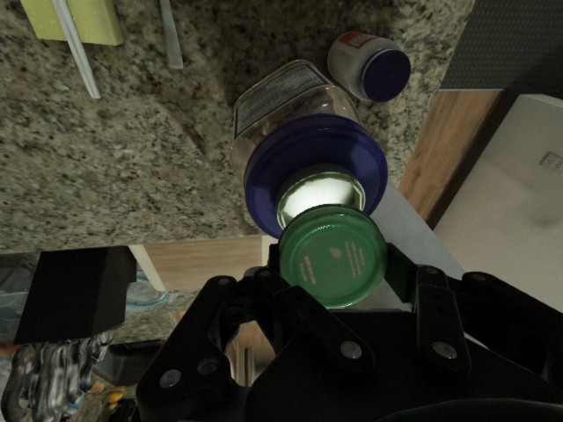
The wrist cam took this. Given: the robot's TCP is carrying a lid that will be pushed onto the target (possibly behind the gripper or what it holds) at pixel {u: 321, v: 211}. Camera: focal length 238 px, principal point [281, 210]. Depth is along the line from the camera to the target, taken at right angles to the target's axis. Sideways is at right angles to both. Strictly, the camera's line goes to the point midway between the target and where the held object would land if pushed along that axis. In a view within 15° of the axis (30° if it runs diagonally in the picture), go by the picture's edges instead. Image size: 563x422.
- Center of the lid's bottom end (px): [329, 253]
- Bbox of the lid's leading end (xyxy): [276, 202, 382, 296]
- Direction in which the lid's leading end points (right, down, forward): [0.00, -0.33, 0.94]
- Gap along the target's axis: 31.1 mm
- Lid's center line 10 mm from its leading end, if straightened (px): [333, 265]

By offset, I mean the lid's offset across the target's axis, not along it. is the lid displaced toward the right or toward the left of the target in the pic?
toward the left

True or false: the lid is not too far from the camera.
False

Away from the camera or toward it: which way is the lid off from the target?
away

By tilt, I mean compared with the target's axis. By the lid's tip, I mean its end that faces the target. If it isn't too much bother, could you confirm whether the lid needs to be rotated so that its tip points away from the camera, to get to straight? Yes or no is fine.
No

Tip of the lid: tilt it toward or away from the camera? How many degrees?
Toward, 23°
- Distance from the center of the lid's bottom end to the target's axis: 10.7 mm
